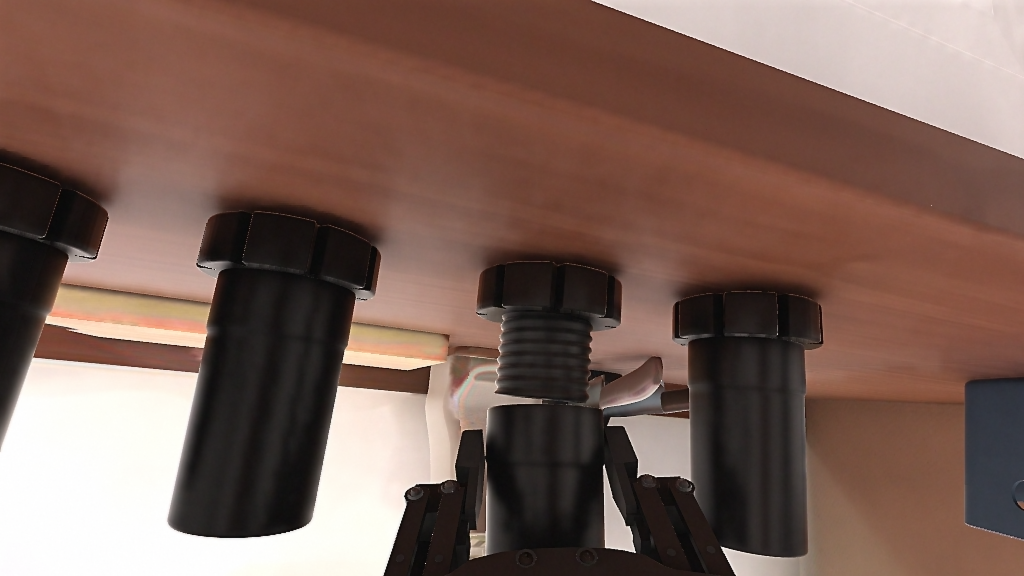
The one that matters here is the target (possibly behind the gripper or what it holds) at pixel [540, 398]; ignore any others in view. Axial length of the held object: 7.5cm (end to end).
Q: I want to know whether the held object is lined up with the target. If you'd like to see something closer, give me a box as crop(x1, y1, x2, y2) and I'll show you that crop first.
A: crop(420, 320, 670, 570)
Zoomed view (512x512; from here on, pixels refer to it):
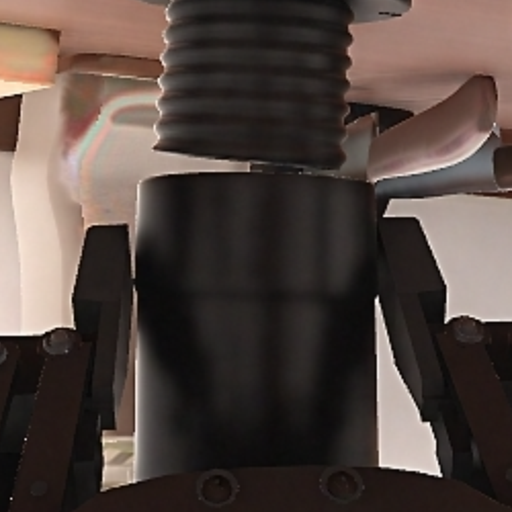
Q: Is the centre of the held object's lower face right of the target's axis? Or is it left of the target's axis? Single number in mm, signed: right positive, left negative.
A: 2
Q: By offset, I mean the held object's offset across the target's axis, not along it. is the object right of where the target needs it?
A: yes
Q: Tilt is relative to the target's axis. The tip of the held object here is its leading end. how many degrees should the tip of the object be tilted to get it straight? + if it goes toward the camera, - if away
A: +6°
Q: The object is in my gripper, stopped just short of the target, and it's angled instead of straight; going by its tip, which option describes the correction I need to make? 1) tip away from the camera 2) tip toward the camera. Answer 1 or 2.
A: 2
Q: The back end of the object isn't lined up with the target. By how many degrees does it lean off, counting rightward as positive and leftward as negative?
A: +4°
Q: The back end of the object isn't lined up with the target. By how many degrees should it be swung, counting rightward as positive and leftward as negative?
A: -4°
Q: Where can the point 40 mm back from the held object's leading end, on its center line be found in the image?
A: (255, 424)
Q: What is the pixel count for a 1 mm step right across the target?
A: 5.5
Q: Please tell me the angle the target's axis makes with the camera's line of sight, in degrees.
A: 89°
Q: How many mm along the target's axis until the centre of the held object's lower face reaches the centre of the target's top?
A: 4 mm
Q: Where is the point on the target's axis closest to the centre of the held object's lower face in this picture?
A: (244, 182)
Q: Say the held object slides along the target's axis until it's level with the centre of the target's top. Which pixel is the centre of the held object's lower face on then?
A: (256, 162)
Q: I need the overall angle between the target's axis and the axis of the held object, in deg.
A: 7°
